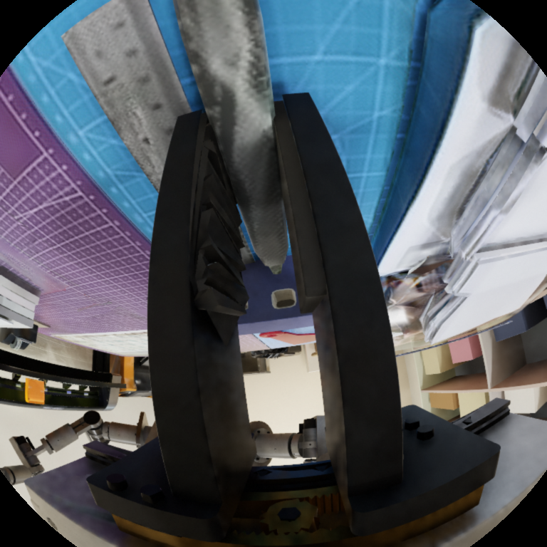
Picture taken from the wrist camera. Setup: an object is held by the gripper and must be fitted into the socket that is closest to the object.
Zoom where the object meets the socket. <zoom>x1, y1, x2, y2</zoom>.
<zoom>210, 220, 320, 330</zoom>
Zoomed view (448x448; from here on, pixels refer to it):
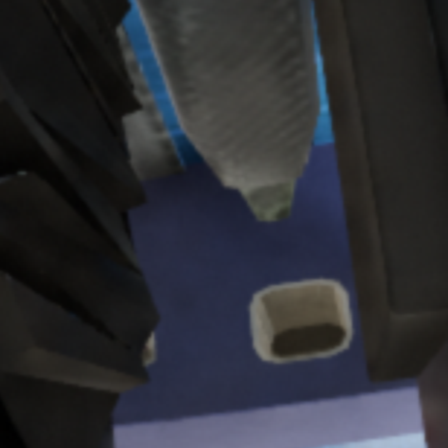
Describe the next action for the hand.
Shift the object 8.3 mm nearer to the camera. Then guide it straight in.
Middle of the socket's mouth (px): [300, 320]
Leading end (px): [274, 218]
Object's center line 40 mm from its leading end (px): [233, 35]
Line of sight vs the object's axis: 25 degrees
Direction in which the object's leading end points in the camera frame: [0.11, 0.41, 0.91]
